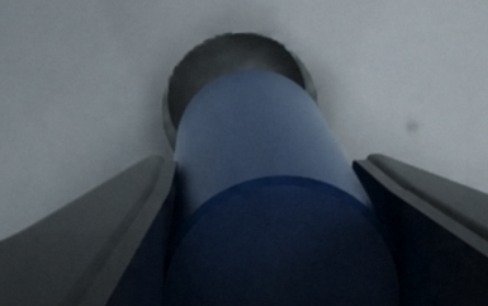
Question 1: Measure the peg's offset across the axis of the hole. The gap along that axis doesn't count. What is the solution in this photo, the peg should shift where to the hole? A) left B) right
A
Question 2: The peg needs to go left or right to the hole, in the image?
Left
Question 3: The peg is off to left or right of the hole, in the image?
Right
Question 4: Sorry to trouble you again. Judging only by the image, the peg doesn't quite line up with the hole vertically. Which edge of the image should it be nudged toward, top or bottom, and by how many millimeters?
Top, 3 mm
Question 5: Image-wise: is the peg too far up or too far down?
Too far down
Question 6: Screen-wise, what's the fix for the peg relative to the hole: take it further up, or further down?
Take it further up on the screen.
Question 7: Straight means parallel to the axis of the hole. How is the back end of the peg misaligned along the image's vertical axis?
Tilted down
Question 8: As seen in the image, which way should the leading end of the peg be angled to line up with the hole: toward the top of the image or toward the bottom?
bottom
